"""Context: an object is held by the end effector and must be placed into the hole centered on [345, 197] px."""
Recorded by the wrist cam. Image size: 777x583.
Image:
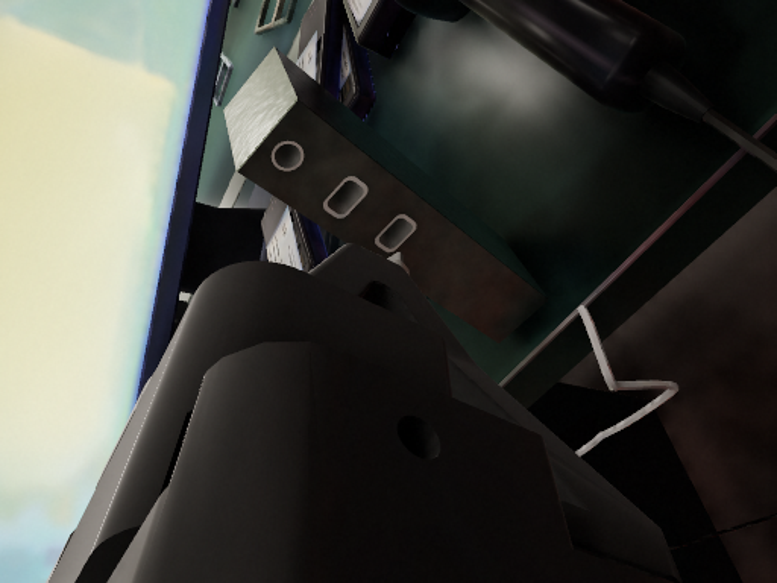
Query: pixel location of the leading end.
(390, 259)
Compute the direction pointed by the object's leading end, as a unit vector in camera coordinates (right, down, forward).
[0.01, -0.58, 0.82]
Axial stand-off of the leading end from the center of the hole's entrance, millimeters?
22.5 mm
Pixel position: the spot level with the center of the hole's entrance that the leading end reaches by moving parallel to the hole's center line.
(366, 211)
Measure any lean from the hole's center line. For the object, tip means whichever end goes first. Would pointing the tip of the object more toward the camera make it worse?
No
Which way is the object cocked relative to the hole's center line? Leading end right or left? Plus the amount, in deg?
right, 14°
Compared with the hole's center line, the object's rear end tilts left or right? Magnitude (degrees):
left, 14°
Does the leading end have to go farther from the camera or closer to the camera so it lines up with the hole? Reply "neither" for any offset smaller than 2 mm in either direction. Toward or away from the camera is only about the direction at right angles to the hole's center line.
closer
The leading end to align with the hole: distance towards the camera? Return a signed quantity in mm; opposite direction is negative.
6.8
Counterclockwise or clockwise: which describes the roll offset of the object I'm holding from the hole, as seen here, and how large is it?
Clockwise, 10°.
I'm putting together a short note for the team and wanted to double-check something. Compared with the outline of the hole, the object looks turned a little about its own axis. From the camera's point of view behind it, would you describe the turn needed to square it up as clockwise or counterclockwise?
Counterclockwise
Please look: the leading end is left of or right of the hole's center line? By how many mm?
right, 3.5 mm
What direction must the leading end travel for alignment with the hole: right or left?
left
